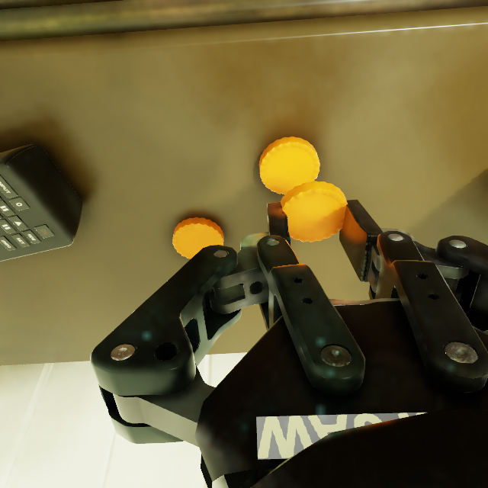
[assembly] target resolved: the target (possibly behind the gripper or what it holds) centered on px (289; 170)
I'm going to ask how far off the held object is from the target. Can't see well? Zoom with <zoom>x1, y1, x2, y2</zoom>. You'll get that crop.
<zoom>220, 110, 370, 260</zoom>
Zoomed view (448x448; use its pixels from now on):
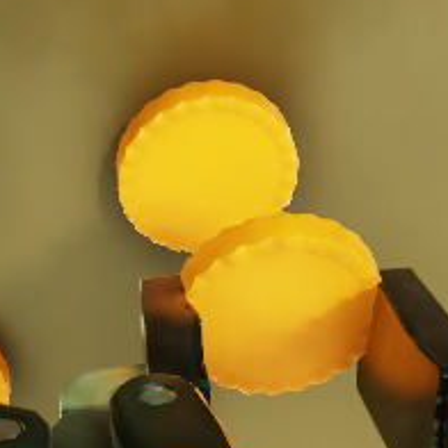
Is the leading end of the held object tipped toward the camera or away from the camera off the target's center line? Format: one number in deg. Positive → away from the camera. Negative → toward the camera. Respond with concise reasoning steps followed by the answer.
Leading end at [273, 294]
10 mm back along its center line: [283, 337]
If it were straight, that would be at [284, 335]
The difference has a component of 1.2 px away from the camera
At about 4.91 px/mm, that's 1.2 / 4.91 = 0.2 mm
Its back end leans asin(0.2 / 10) = 1° that way, so its leading end points toward the camera
=> -1
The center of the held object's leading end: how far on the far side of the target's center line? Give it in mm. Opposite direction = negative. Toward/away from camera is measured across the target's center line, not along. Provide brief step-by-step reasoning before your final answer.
Leading end at [273, 294], target at [207, 180]
Gap along the axis ≈ 31.1 mm
Pushed straight on, it lands at [245, 187]
Its miss has a component of 16.8 px away from the camera
Scale that way ≈ 4.72 px/mm
Offset = 16.8 / 4.72 = 3.6 mm
=> 3.6
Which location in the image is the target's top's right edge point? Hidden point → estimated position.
[298, 155]
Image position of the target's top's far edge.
[226, 251]
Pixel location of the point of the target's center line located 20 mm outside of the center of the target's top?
[222, 246]
